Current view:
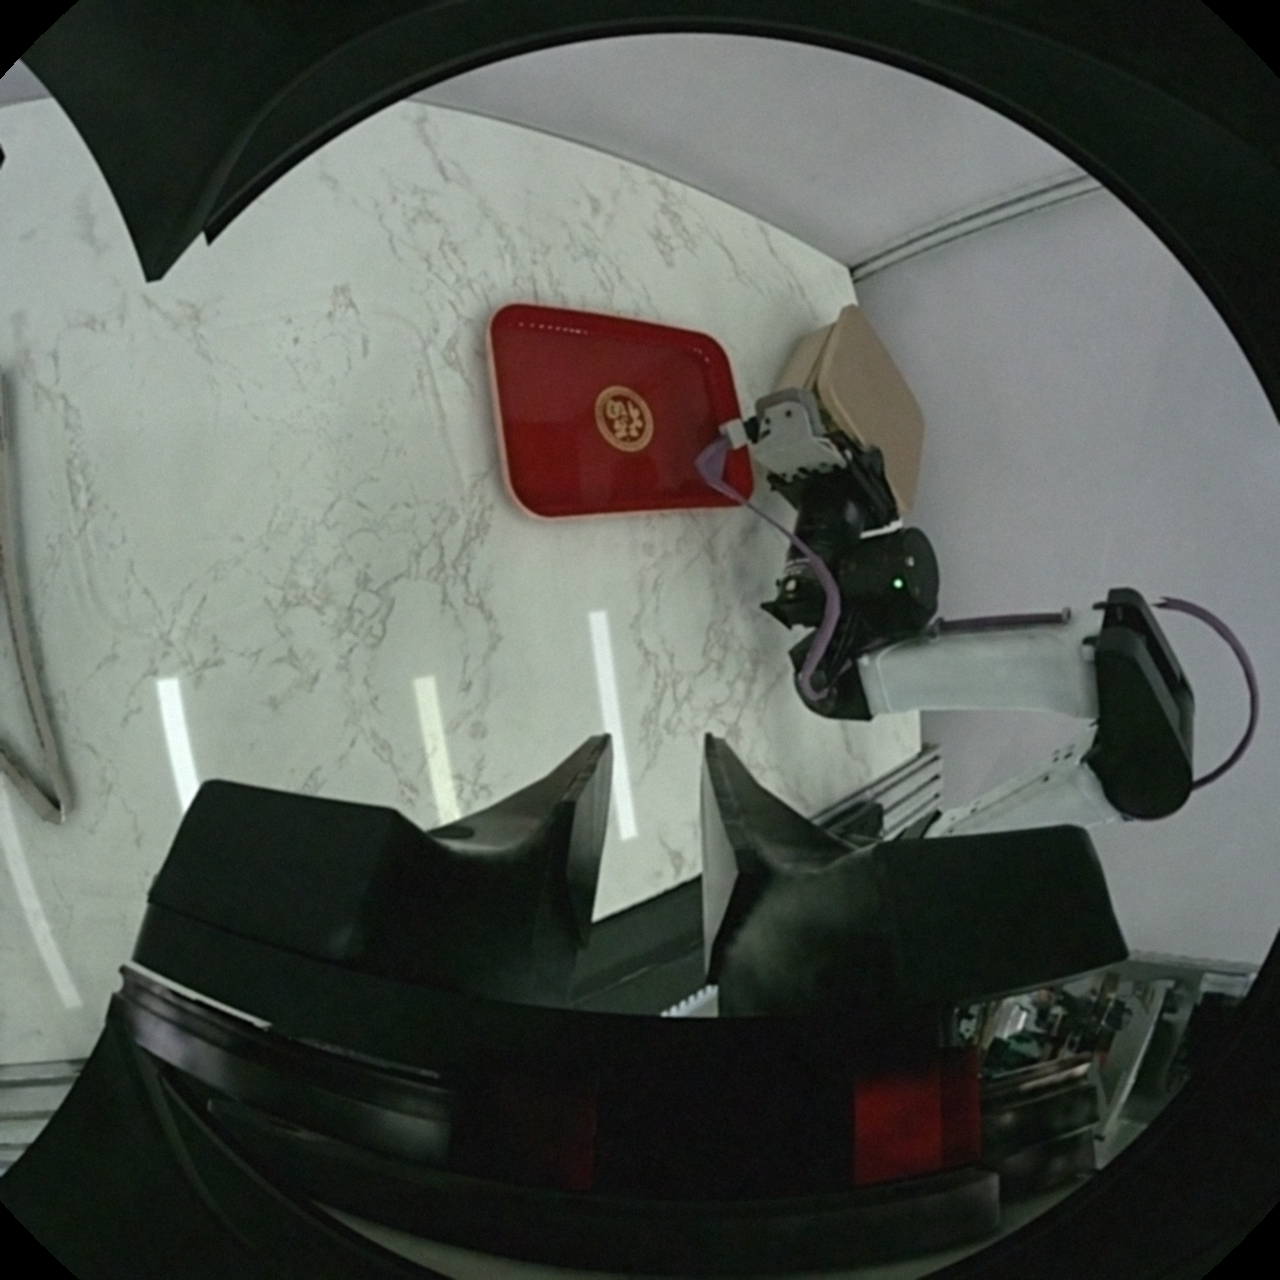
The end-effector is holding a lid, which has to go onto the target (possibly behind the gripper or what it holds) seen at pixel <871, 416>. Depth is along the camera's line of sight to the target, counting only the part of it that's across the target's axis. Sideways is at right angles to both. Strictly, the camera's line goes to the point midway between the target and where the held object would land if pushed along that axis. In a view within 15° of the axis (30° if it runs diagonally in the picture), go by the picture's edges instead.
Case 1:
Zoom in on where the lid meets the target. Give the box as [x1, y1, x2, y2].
[700, 270, 1070, 640]
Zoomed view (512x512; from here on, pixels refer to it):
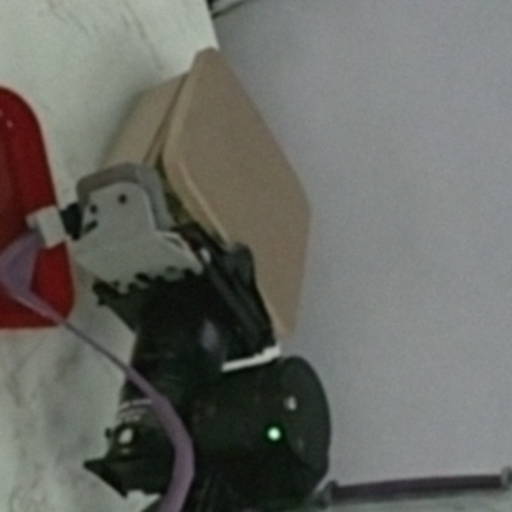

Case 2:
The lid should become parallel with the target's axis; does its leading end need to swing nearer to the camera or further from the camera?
Further

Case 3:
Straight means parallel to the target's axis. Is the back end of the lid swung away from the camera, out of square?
Yes

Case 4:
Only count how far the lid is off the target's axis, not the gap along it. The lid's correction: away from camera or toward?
Away from the camera.

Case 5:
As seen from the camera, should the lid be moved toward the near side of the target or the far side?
far

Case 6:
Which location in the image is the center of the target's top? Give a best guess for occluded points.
(237, 203)

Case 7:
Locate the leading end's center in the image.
(241, 190)

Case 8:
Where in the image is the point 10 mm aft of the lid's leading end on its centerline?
(252, 186)

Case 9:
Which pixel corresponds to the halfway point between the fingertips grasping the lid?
(229, 244)

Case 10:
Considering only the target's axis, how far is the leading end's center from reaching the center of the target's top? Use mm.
12 mm

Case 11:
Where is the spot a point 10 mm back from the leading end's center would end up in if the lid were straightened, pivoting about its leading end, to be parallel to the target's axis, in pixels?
(252, 186)
